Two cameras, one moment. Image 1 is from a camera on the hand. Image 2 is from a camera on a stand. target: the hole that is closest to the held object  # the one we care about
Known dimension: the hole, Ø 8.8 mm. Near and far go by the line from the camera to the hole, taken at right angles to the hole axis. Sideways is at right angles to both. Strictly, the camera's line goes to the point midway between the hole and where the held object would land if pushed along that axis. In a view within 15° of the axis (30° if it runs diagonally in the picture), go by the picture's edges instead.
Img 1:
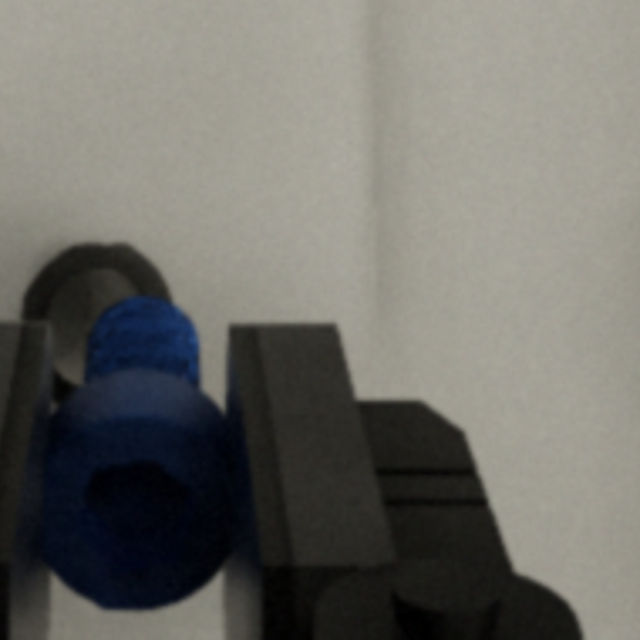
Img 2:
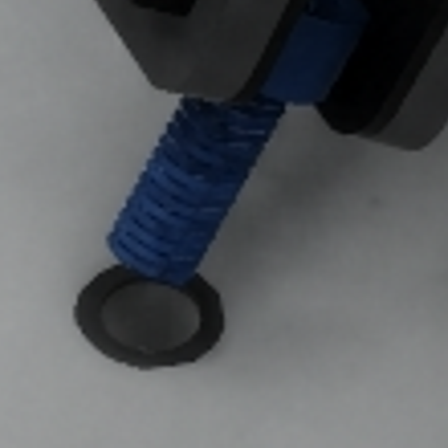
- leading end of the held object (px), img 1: (142, 347)
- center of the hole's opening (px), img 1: (98, 328)
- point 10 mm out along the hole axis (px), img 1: (161, 348)
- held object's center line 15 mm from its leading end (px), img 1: (142, 427)
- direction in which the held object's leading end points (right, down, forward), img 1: [-0.03, -0.15, 0.99]
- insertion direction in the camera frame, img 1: [-0.49, 0.03, 0.87]
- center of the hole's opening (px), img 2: (150, 313)
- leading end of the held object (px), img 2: (147, 260)
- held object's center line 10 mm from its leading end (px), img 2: (198, 165)
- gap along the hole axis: 6.4 mm
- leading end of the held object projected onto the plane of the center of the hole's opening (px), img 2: (144, 309)
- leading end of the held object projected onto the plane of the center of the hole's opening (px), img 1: (103, 334)
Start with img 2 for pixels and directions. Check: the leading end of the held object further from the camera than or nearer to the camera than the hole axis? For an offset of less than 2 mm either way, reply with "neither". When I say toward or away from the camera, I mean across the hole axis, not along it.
neither
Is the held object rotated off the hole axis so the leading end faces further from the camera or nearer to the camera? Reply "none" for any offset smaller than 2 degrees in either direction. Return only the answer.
nearer
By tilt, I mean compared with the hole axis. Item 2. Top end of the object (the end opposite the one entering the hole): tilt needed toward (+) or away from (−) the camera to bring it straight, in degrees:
20°
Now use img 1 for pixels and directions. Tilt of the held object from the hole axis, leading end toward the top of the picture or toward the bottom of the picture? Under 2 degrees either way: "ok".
up
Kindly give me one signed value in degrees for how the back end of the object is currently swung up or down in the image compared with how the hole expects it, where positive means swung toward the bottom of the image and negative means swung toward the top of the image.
+19°
